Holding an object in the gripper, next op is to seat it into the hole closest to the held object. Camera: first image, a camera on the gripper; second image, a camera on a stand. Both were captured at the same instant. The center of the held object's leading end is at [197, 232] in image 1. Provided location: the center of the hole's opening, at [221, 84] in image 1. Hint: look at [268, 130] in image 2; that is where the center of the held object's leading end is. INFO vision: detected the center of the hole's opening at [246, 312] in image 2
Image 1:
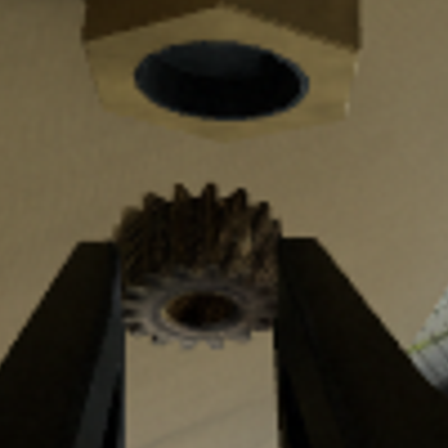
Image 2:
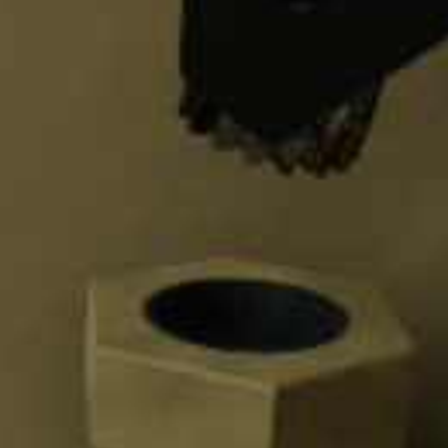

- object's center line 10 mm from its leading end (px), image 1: [199, 304]
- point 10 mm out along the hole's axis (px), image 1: [217, 152]
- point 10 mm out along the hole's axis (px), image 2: [251, 230]
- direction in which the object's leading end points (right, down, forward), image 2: [-0.24, 0.82, 0.52]
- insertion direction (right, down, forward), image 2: [-0.04, 0.94, 0.34]
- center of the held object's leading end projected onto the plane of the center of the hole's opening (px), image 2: [255, 308]
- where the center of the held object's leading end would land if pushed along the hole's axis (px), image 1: [208, 82]
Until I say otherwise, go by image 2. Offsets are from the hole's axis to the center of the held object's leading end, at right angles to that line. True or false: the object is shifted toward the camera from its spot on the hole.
False
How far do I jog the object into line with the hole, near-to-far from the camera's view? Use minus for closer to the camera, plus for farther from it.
-2 mm
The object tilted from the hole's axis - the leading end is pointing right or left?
left
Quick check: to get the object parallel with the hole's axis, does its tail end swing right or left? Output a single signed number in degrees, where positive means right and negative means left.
-13
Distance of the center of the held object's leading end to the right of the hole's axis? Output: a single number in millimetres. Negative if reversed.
1
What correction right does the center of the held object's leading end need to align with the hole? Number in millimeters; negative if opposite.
-1
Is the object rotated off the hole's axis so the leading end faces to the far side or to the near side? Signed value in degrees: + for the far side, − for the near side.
11
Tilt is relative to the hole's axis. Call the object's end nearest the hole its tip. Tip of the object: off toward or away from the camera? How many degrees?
Away, 11°
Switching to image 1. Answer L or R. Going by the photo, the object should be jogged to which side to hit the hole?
R
